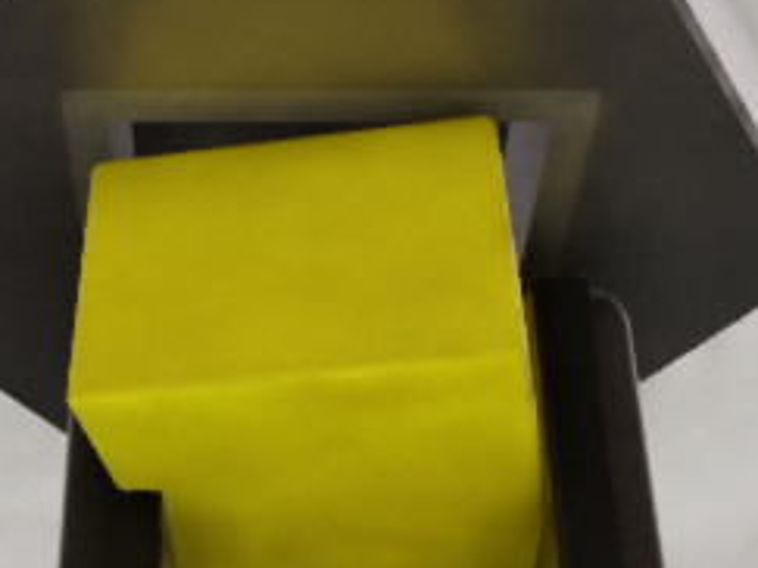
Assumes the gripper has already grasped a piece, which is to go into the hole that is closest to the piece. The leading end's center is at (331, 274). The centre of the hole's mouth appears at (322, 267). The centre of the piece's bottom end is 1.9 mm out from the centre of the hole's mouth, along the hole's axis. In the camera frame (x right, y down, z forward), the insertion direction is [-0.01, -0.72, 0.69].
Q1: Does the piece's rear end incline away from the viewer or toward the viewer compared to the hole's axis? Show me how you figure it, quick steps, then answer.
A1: If it were straight, the piece would be seen about 59° from end-on
It's seen about 57° from end-on
Its rear end leans 59 - 57 = 2° toward the viewer, so its leading end points away from the viewer
So: toward
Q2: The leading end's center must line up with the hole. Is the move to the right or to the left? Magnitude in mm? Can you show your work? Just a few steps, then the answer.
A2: Leading end at (331, 274), hole at (322, 267)
Gap along the axis ≈ 1.9 mm
Pushed straight in, it lands at (330, 250)
Its miss has a component of 7.8 px to the right
Scale that way ≈ 13.83 px/mm
Offset = 7.8 / 13.83 = 0.6 mm
So: left, 0.6 mm
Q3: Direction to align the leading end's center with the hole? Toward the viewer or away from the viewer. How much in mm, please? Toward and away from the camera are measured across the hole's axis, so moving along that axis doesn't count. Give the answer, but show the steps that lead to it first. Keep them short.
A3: Leading end at (331, 274), hole at (322, 267)
Gap along the axis ≈ 1.9 mm
Pushed straight in, it lands at (330, 250)
Its miss has a component of 16.2 px toward the viewer
Scale that way ≈ 7.48 px/mm
Offset = 16.2 / 7.48 = 2.2 mm
So: away, 2.2 mm
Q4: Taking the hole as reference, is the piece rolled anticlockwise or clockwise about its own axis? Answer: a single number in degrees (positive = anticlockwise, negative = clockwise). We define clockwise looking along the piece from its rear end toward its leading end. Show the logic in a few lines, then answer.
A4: Across its leading end, its midline runs from (152, 294) to (515, 253)
Matched to the hole, that would run from (146, 273) to (514, 274)
So it's rolled about 11° anticlockwise
So: 11
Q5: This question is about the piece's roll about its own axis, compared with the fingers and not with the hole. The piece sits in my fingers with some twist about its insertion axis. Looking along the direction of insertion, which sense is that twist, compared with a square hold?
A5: Counterclockwise
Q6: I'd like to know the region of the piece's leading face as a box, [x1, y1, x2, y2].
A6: [90, 108, 533, 404]
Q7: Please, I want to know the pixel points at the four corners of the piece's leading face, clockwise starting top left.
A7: (90, 158), (493, 108), (533, 371), (203, 404)
